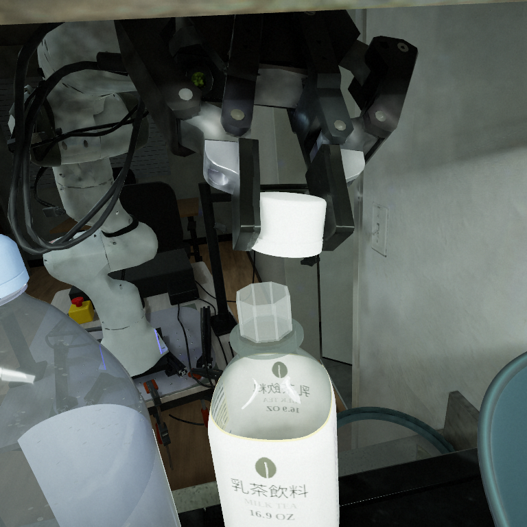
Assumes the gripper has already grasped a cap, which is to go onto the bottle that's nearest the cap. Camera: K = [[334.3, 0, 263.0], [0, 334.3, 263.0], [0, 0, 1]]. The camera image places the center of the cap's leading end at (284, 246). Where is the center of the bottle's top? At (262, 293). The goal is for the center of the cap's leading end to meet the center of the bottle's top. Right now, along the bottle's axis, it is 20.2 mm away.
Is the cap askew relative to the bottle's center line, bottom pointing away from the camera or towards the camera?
towards
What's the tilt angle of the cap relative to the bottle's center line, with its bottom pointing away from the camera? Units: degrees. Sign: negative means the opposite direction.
-4
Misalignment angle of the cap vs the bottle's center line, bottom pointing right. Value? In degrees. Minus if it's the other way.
-9
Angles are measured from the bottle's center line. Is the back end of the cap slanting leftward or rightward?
It slants rightward.
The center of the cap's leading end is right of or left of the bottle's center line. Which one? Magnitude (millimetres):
10.7 mm right
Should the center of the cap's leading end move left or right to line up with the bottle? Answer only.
left
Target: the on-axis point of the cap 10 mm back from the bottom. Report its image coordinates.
(287, 222)
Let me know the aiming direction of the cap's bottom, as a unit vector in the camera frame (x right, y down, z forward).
[-0.07, 0.95, 0.31]
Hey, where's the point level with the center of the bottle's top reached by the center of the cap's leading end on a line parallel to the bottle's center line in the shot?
(287, 291)
